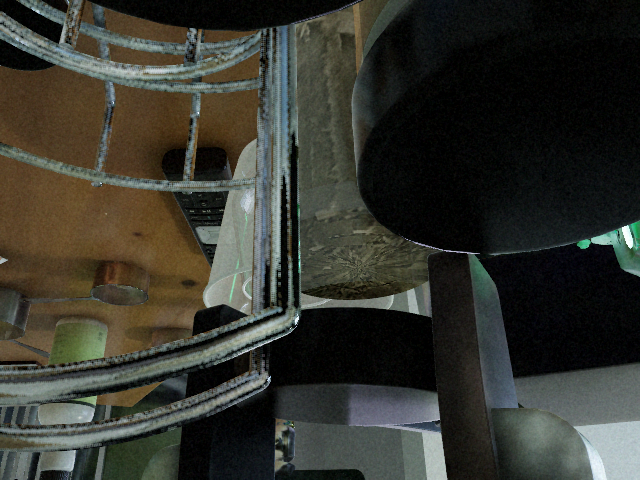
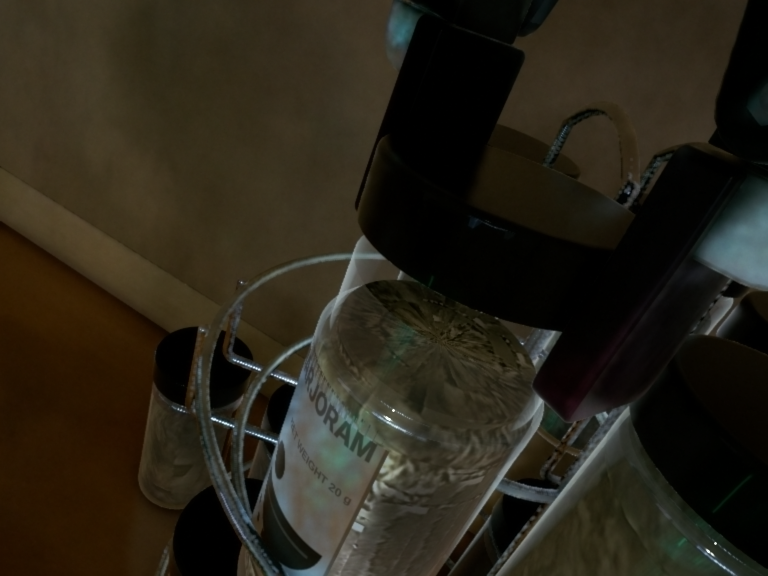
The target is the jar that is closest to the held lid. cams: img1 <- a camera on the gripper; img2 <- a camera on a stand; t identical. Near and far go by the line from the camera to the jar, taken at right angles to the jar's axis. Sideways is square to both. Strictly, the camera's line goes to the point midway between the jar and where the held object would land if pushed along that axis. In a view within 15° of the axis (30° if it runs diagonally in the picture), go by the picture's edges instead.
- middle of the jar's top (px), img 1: [358, 267]
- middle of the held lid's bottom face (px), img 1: [350, 344]
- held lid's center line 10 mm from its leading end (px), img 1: [349, 395]
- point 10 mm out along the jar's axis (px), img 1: [360, 311]
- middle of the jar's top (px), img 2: [440, 340]
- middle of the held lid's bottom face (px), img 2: [487, 251]
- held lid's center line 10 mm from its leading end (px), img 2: [511, 196]
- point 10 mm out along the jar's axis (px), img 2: [463, 295]
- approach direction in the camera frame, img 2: [-0.32, 0.80, 0.50]
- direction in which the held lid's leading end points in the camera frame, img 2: [-0.29, 0.84, 0.46]
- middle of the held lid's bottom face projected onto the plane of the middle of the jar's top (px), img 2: [447, 333]
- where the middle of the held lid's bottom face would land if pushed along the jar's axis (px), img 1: [346, 264]

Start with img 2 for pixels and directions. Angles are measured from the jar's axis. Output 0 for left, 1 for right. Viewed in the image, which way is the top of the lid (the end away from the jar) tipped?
0

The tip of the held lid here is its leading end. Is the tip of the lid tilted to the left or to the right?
The tip is tilted to the right.

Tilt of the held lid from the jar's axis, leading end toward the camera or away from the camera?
toward

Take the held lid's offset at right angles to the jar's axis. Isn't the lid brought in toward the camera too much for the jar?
No
